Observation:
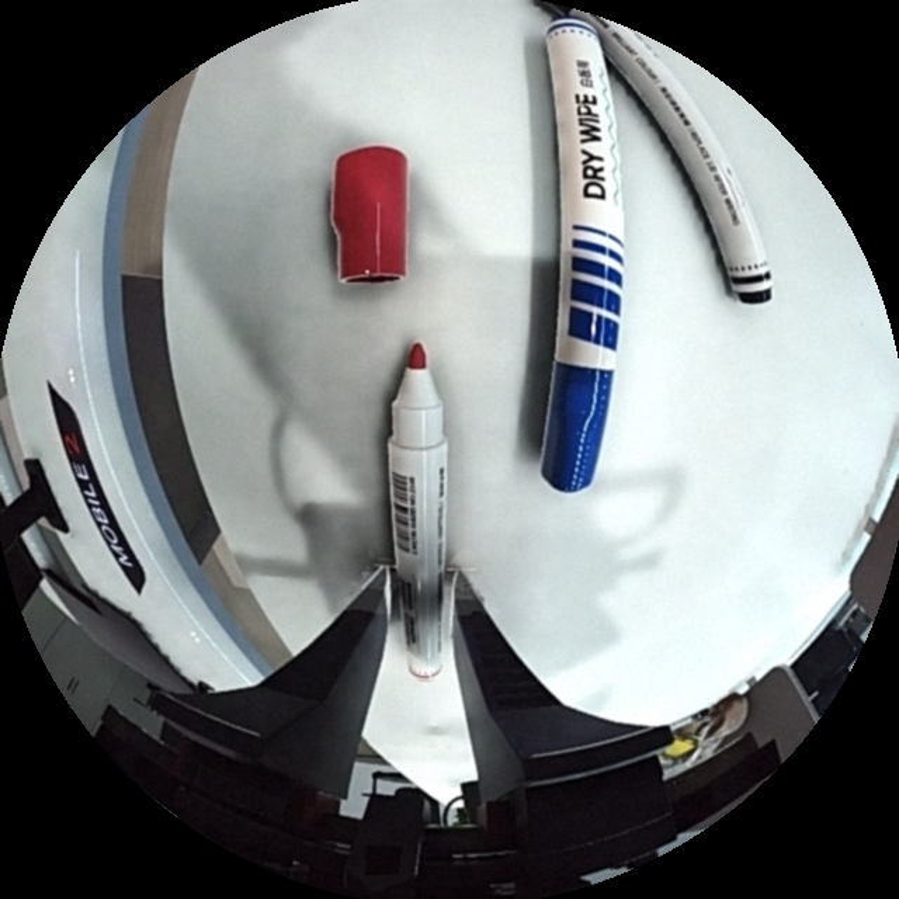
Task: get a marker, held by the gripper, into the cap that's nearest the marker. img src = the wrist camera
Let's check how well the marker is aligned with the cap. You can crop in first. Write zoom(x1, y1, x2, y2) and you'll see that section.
zoom(240, 230, 530, 520)
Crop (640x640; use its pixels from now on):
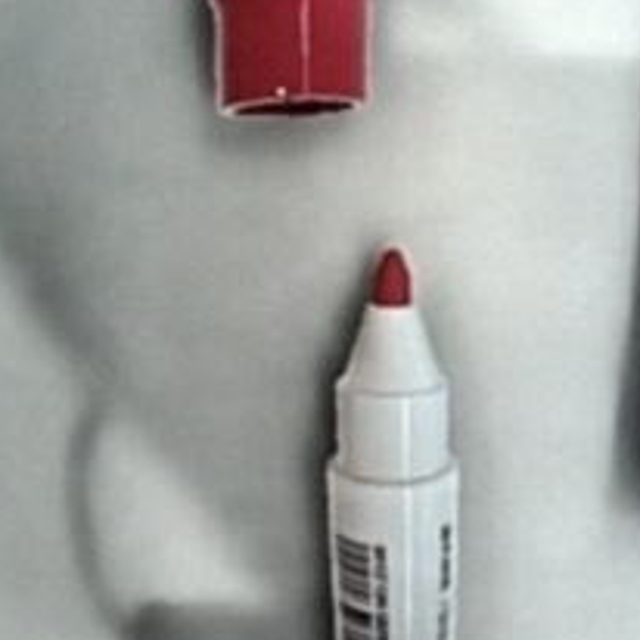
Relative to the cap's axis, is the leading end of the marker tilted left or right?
Right
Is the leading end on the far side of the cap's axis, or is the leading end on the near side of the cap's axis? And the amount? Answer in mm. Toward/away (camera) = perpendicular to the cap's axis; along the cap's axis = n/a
Hard to tell from this view: probably between 5.0 mm to the near side and 5.0 mm to the far side. A closer look or another angle would help.
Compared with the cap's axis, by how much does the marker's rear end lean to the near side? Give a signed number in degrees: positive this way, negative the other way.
2
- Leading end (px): [393, 248]
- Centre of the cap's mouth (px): [293, 108]
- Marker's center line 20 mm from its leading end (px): [392, 431]
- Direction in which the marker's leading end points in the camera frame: [0.03, -0.93, -0.37]
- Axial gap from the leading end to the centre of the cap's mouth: 15.1 mm
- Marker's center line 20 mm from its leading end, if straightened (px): [397, 429]
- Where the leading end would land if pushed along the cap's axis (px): [392, 106]
